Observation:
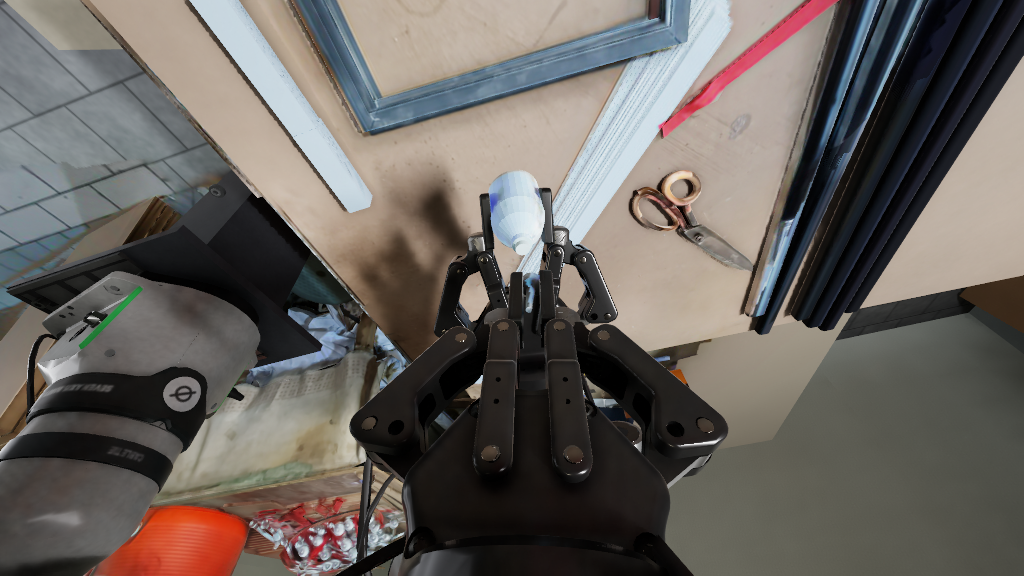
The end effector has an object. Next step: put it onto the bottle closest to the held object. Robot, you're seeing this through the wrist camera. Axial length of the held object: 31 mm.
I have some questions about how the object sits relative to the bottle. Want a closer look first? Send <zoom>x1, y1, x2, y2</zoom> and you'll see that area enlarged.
<zoom>450, 230, 590, 370</zoom>
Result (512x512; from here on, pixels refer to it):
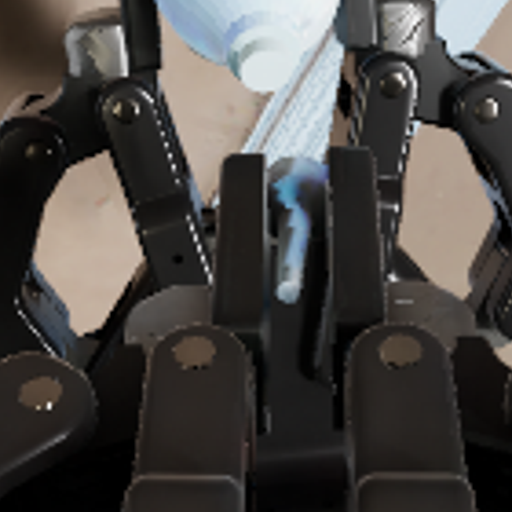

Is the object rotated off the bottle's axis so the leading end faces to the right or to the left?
Right

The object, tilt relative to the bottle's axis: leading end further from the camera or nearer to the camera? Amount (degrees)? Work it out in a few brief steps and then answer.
If it were straight, the object would be seen about 44° from end-on
It's seen about 23° from end-on
Its back end leans 44 - 23 = 21° nearer to the camera, so its leading end points further from the camera
Answer: Further, 21°
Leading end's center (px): (297, 194)
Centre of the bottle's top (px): (266, 71)
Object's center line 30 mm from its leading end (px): (287, 283)
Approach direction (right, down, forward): [-0.08, -0.70, 0.71]
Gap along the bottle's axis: 30.9 mm
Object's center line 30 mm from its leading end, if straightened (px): (323, 345)
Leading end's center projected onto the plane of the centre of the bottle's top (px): (276, 69)
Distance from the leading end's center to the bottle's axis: 1.6 mm
